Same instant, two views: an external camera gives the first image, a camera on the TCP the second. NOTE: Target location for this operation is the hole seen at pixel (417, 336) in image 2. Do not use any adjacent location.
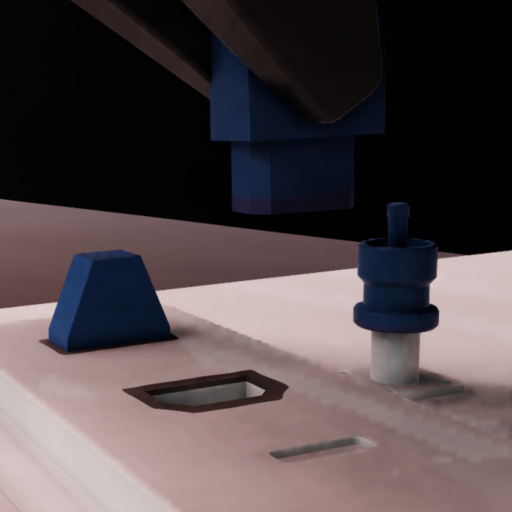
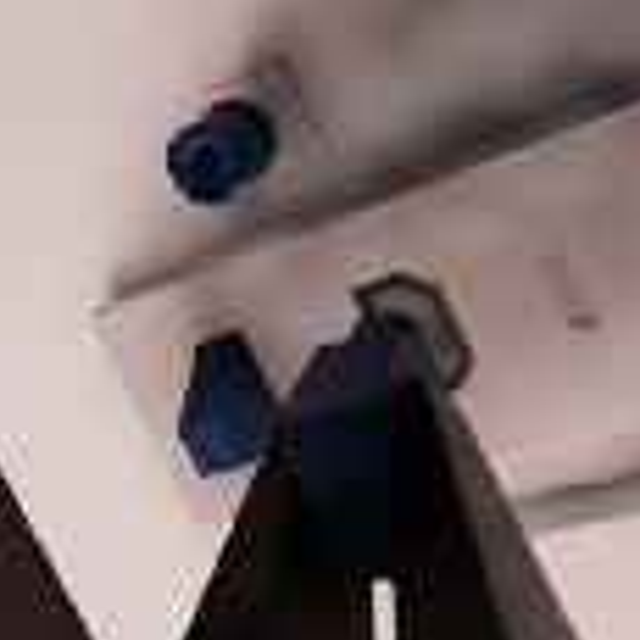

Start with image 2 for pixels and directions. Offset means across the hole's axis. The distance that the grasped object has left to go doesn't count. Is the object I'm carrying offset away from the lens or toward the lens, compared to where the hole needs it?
It's offset toward the lens.
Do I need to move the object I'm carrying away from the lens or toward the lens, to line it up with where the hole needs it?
I need to move it away from the lens.
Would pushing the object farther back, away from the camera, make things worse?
No
